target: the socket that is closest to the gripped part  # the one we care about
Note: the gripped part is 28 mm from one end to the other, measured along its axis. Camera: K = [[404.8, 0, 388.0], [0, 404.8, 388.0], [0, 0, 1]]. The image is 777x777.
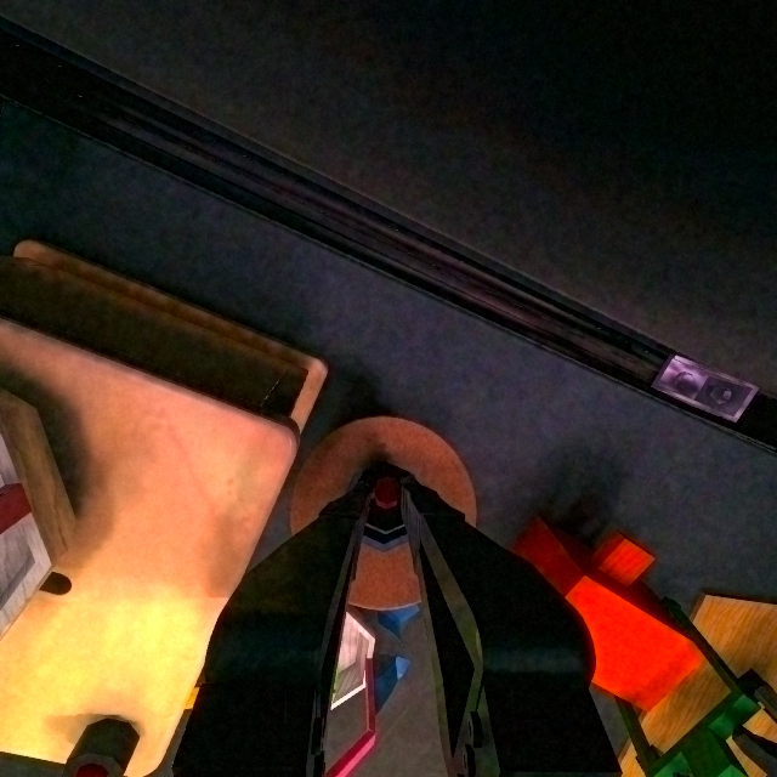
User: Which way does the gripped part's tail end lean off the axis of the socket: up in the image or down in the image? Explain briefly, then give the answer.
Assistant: Leading end at [385, 500]
20 mm back along its center line: [386, 493]
If it were straight, that would be at [387, 496]
The difference has a component of 2.5 px up in the image
At about 2.81 px/mm, that's 2.5 / 2.81 = 0.9 mm
Its tail end leans asin(0.9 / 20) = 3° that way, so its leading end points down in the image
=> up

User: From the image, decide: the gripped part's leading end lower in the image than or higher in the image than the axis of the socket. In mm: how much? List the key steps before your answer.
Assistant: Leading end at [385, 500], socket at [384, 505]
Gap along the axis ≈ 1.3 mm
Pushed straight in, it lands at [385, 501]
Its miss has a component of 3.9 px up in the image
Scale that way ≈ 2.5 px/mm
Offset = 3.9 / 2.5 = 1.6 mm
=> higher, 1.6 mm

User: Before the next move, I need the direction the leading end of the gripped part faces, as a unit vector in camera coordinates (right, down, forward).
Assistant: [-0.03, 0.39, 0.92]

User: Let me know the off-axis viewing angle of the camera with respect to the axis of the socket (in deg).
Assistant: 5°

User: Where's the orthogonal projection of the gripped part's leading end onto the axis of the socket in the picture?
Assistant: [384, 504]
